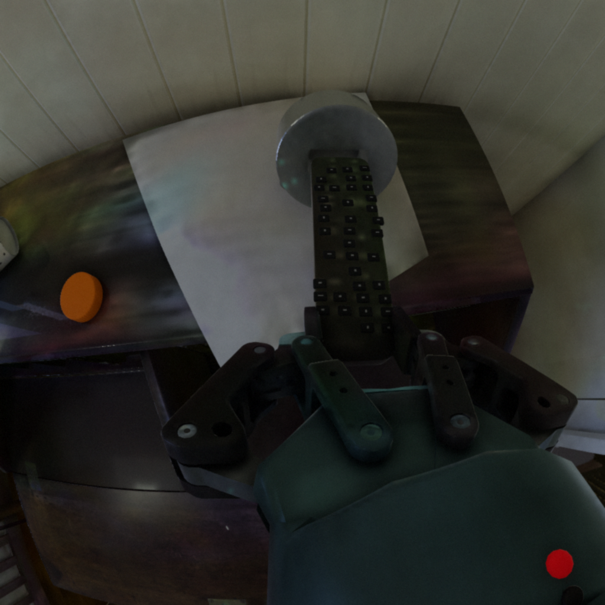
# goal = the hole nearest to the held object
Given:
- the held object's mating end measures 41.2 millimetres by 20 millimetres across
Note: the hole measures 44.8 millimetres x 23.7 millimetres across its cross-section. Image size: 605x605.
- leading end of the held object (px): [338, 165]
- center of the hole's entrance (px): [338, 162]
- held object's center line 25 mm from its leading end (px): [341, 189]
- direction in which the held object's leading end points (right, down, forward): [-0.01, -0.92, 0.38]
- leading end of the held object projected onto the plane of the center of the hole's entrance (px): [337, 163]
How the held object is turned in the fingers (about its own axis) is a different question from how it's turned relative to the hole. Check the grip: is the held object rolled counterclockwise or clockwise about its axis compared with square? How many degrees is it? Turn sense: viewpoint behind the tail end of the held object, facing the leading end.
1 degree counterclockwise
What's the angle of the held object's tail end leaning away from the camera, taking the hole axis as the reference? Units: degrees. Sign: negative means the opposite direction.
14
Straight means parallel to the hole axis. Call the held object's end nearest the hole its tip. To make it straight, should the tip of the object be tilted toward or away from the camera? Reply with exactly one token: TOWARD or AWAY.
AWAY
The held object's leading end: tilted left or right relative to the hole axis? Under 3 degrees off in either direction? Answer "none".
right
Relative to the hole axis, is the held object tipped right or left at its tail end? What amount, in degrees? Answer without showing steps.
8 degrees left
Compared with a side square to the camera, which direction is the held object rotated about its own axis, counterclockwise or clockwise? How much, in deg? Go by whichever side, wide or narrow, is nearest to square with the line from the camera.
10 degrees clockwise
